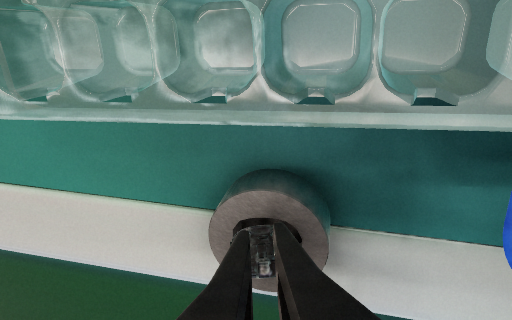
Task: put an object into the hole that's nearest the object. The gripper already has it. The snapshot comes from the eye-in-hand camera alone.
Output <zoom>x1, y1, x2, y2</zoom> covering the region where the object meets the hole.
<zoom>210, 170, 360, 320</zoom>
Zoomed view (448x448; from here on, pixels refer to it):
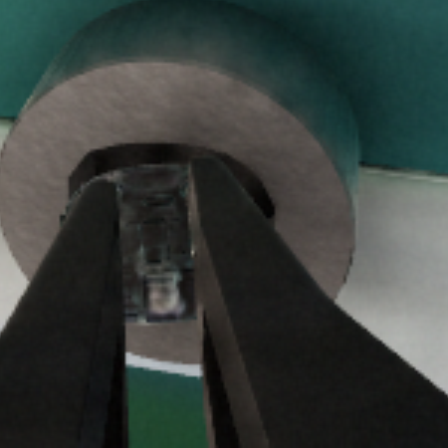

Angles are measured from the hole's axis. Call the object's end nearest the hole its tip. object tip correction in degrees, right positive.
11

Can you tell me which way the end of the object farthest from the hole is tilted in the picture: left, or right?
Right

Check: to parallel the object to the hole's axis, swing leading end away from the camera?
No

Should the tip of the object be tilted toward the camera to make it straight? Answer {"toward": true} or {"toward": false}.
{"toward": true}

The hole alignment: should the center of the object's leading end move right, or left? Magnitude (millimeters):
0.3 mm right

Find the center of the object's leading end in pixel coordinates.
(158, 243)

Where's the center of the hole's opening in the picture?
(168, 222)

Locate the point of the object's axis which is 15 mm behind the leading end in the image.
(163, 313)

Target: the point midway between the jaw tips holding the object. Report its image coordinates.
(154, 215)

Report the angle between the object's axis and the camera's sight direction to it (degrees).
29

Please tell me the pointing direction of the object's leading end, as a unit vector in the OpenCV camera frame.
[-0.02, -0.25, 0.97]

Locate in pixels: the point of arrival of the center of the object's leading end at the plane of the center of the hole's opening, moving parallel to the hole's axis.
(165, 223)

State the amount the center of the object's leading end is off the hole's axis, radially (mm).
0.5
